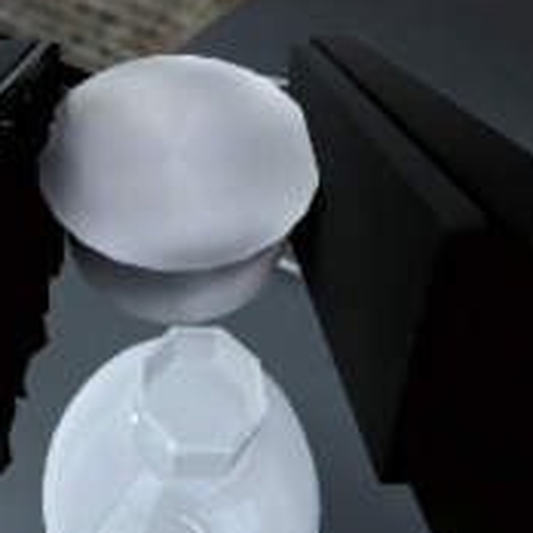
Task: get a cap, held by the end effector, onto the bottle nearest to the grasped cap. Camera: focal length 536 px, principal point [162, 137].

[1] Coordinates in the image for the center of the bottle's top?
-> [200, 384]

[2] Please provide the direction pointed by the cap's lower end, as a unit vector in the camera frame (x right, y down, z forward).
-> [0.01, 0.67, 0.74]

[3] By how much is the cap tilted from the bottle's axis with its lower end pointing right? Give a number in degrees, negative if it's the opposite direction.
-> +2

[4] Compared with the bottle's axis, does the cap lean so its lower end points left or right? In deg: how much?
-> right, 2 deg

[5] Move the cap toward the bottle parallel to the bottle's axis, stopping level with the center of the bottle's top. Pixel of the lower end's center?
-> [161, 364]

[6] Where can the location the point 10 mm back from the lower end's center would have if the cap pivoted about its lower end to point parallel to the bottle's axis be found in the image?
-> [181, 170]

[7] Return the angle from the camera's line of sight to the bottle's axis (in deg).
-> 25 deg

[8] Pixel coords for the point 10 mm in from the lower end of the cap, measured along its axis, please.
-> [176, 176]

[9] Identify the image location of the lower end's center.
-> [176, 219]

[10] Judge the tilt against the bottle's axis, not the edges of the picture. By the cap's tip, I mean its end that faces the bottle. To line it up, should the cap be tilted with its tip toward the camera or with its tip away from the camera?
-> Tilt it 7° with its tip toward the camera.

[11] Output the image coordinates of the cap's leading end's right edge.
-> [285, 235]

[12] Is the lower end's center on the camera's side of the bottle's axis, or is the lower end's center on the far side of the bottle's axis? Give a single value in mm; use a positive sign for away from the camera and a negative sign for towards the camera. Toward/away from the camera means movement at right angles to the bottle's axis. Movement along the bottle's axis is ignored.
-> +2

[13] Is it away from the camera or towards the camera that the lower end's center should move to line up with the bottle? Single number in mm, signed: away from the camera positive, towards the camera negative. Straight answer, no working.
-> -2
